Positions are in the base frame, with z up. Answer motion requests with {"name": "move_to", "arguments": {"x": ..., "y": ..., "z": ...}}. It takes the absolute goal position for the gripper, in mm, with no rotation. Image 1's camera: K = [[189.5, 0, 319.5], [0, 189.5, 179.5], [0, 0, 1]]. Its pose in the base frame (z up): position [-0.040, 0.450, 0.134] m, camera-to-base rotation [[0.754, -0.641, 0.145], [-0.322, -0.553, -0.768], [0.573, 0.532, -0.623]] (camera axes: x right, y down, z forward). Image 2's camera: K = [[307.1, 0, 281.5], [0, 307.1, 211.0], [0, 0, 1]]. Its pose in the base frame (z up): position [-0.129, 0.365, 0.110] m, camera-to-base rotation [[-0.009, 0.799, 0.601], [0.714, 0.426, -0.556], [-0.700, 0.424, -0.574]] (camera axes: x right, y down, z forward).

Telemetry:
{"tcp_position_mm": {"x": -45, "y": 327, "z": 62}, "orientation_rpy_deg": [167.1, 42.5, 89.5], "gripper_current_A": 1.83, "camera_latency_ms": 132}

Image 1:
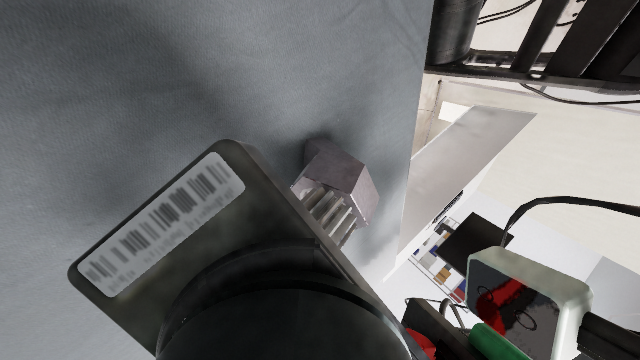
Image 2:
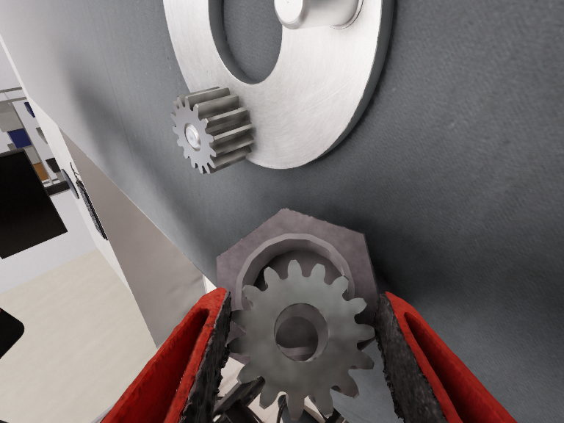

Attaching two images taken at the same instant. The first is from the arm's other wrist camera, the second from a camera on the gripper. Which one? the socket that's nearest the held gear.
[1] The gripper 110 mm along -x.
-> {"name": "move_to", "arguments": {"x": -155, "y": 327, "z": 62}}
